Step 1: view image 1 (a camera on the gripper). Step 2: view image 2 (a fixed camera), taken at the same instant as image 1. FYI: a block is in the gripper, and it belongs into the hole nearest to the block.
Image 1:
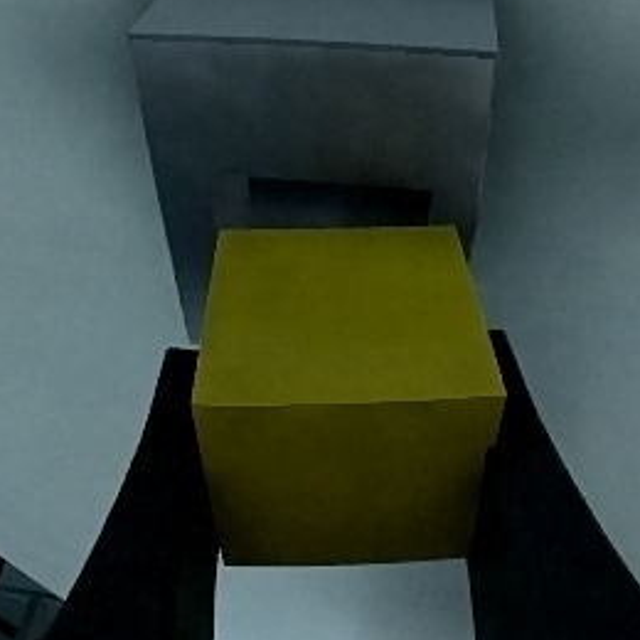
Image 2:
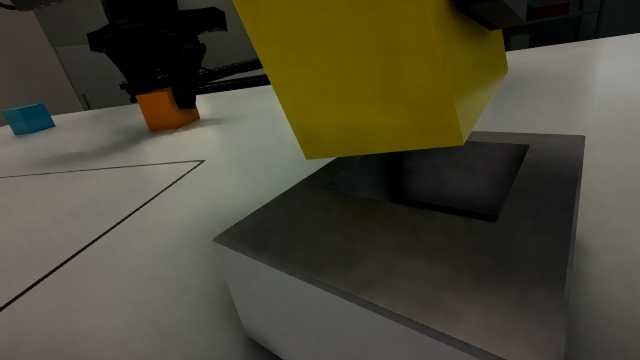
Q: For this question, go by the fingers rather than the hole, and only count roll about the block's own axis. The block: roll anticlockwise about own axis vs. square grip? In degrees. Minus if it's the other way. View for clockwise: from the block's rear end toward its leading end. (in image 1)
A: 1
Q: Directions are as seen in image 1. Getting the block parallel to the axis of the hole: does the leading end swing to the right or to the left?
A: right
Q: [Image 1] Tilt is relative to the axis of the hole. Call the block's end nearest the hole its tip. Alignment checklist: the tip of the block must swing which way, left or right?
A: right
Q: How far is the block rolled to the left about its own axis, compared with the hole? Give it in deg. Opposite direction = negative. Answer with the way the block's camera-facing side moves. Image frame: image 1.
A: 0
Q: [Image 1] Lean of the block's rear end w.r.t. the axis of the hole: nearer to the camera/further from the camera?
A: nearer
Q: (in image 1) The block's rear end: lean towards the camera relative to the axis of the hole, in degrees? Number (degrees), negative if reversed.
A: 10
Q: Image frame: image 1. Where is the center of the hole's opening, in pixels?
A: (320, 264)
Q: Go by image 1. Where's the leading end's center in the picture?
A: (337, 319)
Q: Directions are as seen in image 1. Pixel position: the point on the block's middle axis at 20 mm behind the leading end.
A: (342, 398)
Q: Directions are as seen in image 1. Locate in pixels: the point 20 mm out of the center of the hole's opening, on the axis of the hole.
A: (301, 342)
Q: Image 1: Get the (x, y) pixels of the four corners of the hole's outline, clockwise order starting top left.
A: (207, 172), (432, 190), (417, 342), (230, 322)
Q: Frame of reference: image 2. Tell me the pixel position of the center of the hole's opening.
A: (426, 166)
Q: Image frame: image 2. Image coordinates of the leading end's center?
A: (405, 116)
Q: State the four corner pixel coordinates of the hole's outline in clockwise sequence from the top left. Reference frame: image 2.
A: (319, 188), (390, 136), (530, 144), (495, 222)
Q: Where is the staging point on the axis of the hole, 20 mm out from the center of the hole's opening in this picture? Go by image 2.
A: (424, 89)
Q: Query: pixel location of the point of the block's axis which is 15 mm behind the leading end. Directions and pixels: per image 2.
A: (388, 59)
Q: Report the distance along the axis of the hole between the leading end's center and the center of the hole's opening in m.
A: 0.013 m
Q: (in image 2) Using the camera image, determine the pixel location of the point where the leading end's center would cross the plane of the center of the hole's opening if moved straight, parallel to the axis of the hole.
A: (408, 163)
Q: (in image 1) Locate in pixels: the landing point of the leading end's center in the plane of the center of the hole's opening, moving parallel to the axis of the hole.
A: (347, 269)
